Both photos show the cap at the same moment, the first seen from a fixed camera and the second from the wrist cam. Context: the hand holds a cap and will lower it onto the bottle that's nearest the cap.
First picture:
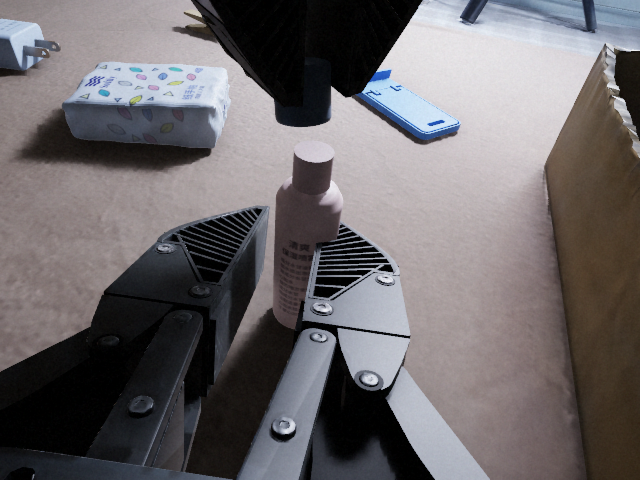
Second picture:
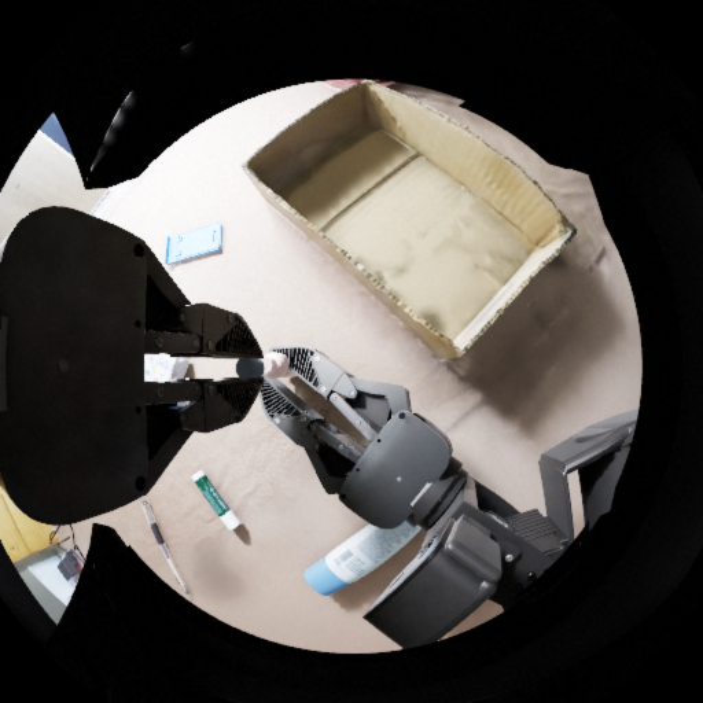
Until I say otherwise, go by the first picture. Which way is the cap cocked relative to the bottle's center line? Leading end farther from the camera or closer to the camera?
Closer
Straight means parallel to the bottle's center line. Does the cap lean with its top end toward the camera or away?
away
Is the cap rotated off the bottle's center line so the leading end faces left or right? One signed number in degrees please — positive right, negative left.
+7
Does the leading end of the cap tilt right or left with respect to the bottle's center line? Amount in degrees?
Right, 7 degrees
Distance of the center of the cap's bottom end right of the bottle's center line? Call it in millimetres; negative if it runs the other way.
-3.6
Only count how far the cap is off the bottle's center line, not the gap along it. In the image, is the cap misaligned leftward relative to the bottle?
Yes
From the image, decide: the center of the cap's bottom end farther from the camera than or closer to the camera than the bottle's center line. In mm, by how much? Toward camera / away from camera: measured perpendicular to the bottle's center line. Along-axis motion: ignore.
Farther, 1.6 mm
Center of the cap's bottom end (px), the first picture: (303, 120)
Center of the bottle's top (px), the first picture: (314, 151)
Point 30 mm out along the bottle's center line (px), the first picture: (324, 40)
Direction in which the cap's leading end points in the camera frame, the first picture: [0.03, 0.86, 0.50]
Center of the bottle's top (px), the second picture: (265, 365)
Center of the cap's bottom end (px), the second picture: (256, 368)
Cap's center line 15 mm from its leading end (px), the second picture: (243, 368)
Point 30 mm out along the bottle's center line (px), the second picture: (247, 364)
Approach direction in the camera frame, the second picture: [0.09, 0.05, 0.99]
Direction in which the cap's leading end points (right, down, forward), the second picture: [0.33, 0.05, 0.94]
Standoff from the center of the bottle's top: 8.3 mm
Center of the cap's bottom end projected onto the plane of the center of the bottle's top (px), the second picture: (261, 368)
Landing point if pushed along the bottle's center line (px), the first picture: (301, 146)
